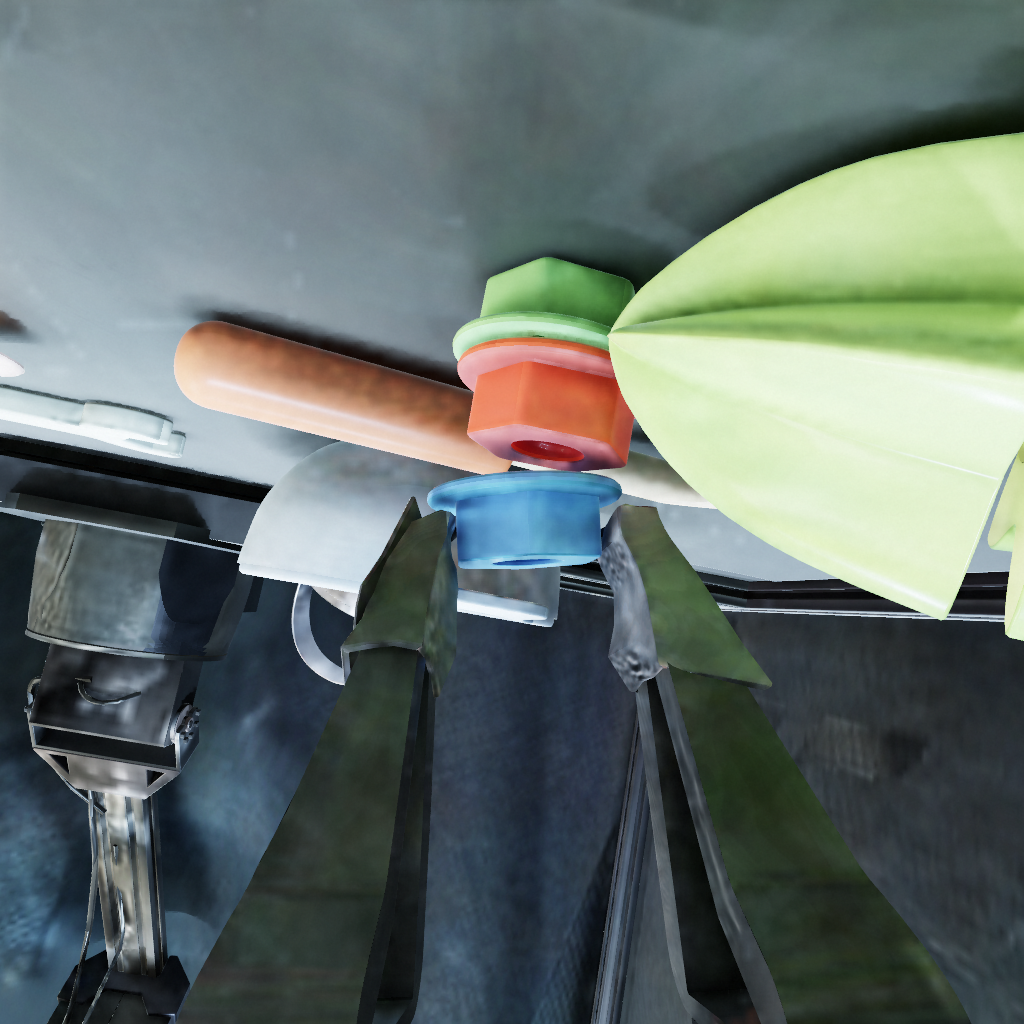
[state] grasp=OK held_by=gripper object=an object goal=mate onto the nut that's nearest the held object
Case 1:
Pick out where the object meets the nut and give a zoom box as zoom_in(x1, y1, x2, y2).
zoom_in(400, 290, 700, 590)
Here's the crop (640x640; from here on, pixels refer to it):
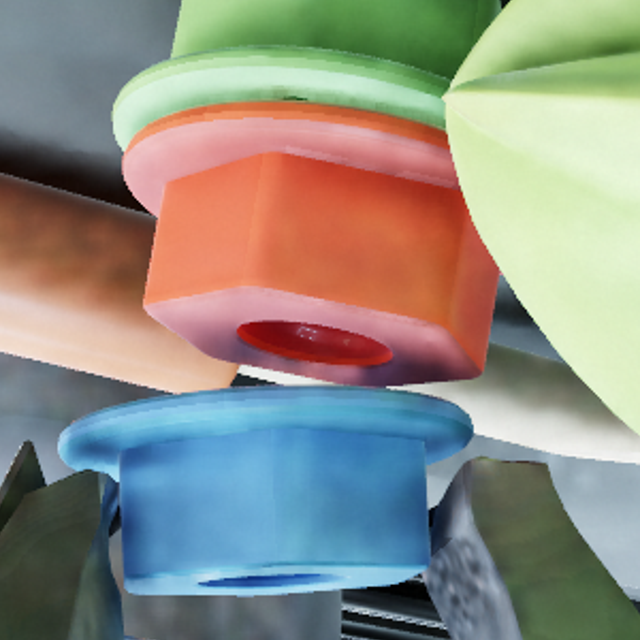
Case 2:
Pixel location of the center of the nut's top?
[315, 346]
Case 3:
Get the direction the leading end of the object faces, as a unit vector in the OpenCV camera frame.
[-0.04, -0.99, 0.16]
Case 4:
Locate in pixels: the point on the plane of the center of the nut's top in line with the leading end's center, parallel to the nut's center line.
[275, 367]
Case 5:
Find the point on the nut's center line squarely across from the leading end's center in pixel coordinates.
[304, 410]
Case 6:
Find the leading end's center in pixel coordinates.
[264, 426]
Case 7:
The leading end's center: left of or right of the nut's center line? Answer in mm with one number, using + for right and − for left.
-3
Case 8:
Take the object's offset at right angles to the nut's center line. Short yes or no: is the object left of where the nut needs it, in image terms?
Yes
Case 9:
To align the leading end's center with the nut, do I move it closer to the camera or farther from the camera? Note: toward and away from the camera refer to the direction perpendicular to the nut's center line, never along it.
closer
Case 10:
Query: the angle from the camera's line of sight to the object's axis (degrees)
79°
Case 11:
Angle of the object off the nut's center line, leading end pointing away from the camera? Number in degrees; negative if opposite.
1
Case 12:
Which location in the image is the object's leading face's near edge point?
[269, 380]
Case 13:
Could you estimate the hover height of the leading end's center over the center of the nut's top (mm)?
5 mm
